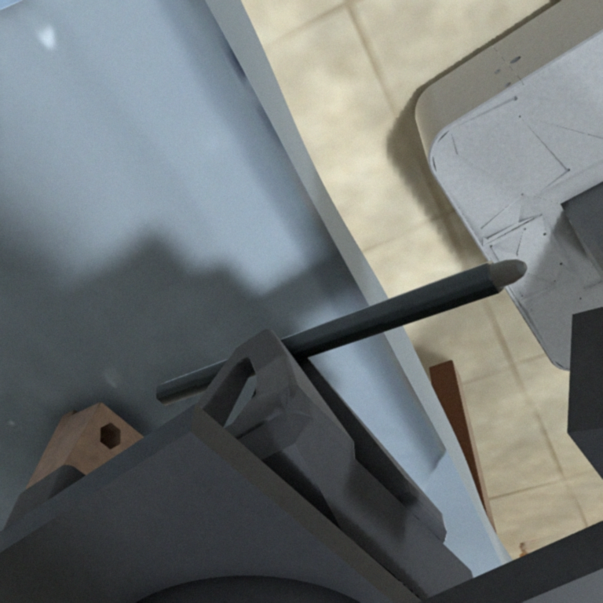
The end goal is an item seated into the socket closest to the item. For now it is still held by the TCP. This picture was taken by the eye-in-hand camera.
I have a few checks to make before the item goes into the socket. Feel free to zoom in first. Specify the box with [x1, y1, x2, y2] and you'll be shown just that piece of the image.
[30, 320, 270, 560]
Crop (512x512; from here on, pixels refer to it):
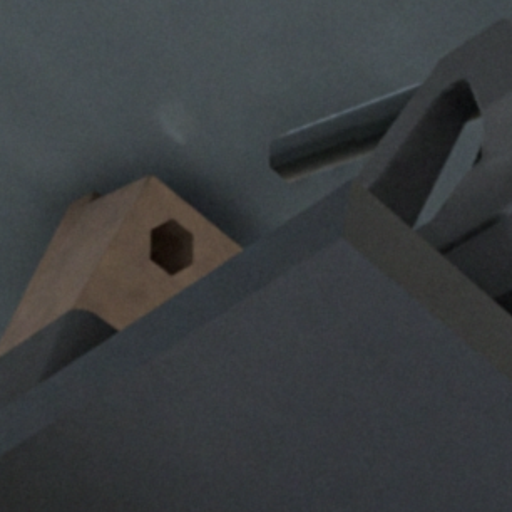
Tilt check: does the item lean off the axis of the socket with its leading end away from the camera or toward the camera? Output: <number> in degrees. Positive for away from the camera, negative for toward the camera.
4.3
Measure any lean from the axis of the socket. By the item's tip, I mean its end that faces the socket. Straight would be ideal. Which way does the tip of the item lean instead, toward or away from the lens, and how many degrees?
Away from the lens, 4.3°
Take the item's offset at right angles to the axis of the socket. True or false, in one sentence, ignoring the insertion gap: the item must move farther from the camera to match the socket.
True, it must move farther from the camera.
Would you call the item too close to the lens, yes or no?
Yes
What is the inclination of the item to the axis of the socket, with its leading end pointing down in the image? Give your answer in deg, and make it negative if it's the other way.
-2.7
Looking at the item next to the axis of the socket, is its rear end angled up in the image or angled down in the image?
down
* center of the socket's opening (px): (172, 247)
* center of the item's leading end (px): (286, 158)
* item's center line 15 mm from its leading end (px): (339, 139)
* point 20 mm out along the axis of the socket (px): (235, 220)
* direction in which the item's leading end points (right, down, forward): [-0.74, 0.30, 0.61]
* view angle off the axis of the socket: 37.2°
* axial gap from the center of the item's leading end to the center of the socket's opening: 42.4 mm
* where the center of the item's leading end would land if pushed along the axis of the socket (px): (145, 220)
